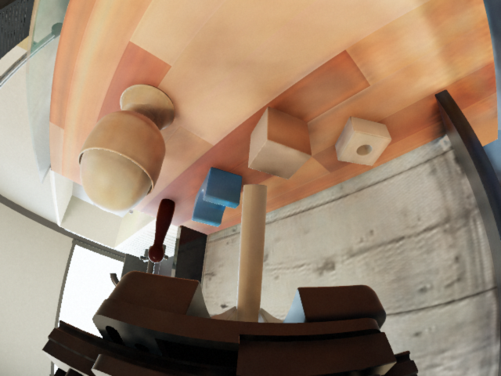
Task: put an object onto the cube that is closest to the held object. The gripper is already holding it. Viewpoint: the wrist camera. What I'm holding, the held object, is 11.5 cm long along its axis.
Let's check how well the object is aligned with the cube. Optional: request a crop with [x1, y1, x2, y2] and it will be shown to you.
[160, 100, 320, 260]
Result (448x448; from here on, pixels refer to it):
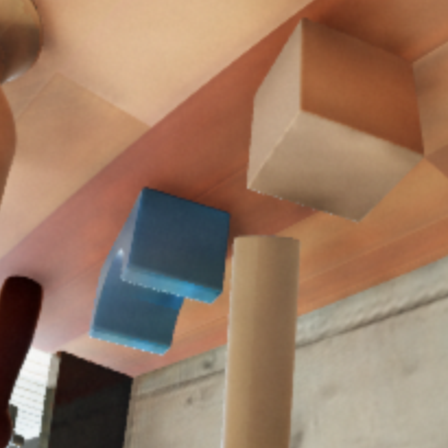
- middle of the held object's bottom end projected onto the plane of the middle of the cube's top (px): (268, 215)
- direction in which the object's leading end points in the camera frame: [0.05, -0.99, 0.13]
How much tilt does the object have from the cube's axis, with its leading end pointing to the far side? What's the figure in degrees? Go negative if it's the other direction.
-24
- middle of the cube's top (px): (333, 173)
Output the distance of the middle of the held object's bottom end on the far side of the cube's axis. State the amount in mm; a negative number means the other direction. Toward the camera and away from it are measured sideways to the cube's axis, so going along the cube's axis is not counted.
16.7
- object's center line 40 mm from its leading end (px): (259, 415)
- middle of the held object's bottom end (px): (267, 239)
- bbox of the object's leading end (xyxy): [233, 234, 300, 244]
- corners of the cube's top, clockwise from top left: (300, 109), (426, 156), (359, 224), (244, 189)
